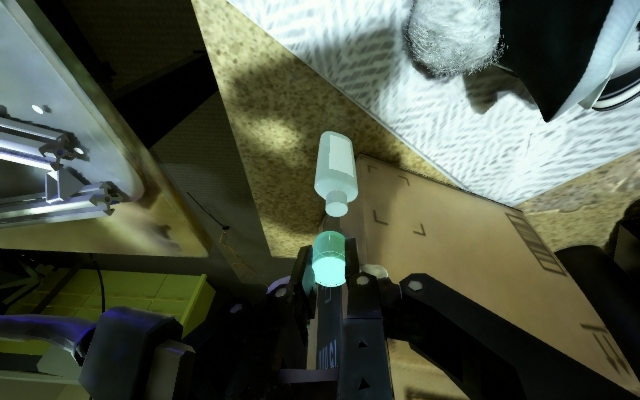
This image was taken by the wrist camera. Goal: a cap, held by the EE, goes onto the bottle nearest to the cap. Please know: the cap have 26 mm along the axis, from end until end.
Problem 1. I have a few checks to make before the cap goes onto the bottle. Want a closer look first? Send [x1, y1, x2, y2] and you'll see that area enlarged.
[270, 170, 410, 310]
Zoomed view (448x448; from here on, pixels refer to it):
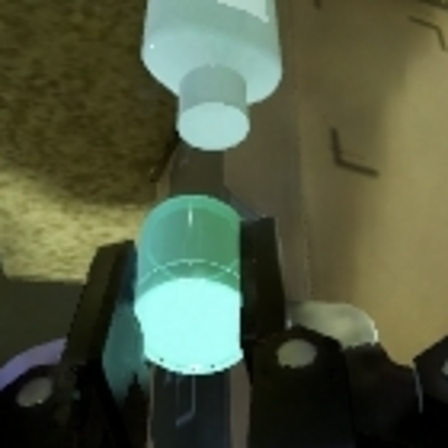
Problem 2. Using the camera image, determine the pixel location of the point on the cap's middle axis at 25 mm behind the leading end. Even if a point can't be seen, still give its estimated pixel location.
x=193, y=326
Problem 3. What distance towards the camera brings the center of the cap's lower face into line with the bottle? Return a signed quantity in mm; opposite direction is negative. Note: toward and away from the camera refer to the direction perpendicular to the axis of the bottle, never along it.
-1.7
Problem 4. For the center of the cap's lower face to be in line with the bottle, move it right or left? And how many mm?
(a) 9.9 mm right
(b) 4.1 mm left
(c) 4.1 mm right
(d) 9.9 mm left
c
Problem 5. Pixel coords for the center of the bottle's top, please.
x=213, y=127
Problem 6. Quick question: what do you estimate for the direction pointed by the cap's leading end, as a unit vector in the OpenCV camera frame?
[0.05, -0.43, 0.90]
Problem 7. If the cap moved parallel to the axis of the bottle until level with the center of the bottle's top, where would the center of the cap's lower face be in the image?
x=196, y=122
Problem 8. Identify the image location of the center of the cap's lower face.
x=193, y=238
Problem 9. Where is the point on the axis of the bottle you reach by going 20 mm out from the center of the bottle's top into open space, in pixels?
x=213, y=194
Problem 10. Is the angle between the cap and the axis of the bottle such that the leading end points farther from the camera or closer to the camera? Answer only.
Farther
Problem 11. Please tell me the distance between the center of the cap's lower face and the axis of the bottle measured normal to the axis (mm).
4.4 mm
